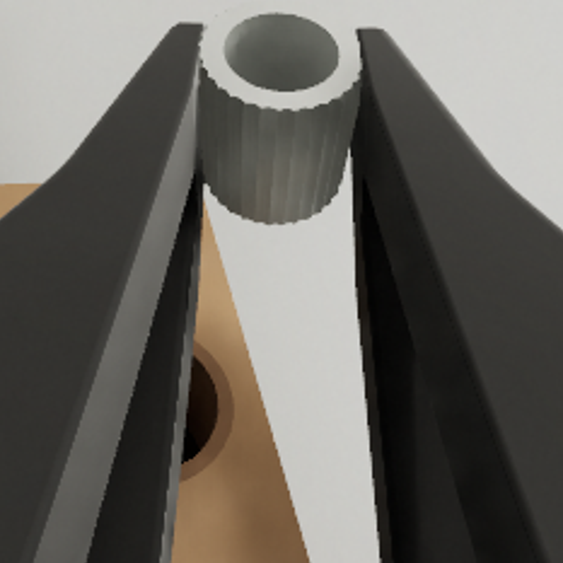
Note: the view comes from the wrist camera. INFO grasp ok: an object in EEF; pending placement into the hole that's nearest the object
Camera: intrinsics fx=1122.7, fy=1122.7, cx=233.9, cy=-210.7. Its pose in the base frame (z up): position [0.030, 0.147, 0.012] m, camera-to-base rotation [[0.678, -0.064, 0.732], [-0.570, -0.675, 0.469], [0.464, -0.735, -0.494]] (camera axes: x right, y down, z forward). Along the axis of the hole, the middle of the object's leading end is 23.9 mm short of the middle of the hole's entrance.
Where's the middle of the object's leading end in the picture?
[271, 173]
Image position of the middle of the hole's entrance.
[138, 398]
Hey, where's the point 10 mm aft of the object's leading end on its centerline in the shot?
[277, 99]
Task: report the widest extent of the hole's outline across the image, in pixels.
161
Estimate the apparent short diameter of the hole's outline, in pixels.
139
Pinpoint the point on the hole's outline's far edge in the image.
[154, 335]
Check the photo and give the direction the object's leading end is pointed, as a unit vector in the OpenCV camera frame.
[-0.04, 0.88, 0.47]
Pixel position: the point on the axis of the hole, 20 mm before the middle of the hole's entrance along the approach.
[166, 244]
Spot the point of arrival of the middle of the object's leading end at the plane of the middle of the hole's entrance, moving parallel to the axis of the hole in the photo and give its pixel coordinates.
[233, 350]
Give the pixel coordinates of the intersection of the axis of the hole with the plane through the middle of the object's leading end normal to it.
[172, 212]
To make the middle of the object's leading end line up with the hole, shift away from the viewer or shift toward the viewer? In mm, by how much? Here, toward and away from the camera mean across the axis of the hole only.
8.7 mm toward
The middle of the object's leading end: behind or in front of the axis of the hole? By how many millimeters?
8.7 mm behind
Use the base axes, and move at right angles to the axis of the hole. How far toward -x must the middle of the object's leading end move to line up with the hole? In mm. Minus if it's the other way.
12.2
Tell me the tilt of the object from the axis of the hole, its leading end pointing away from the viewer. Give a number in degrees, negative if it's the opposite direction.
8
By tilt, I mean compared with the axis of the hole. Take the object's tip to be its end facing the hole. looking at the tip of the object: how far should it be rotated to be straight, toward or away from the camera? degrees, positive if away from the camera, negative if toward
-8°
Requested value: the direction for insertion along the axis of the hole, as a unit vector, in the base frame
[0.08, -0.37, -0.93]
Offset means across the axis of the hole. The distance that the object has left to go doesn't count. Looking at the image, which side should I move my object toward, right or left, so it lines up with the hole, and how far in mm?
Left, 8.7 mm
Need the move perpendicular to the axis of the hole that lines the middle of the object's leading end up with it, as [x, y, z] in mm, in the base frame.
[-12.2, 1.2, -1.6]
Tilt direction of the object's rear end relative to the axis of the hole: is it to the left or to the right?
Left
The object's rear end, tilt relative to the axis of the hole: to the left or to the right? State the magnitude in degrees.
6° left
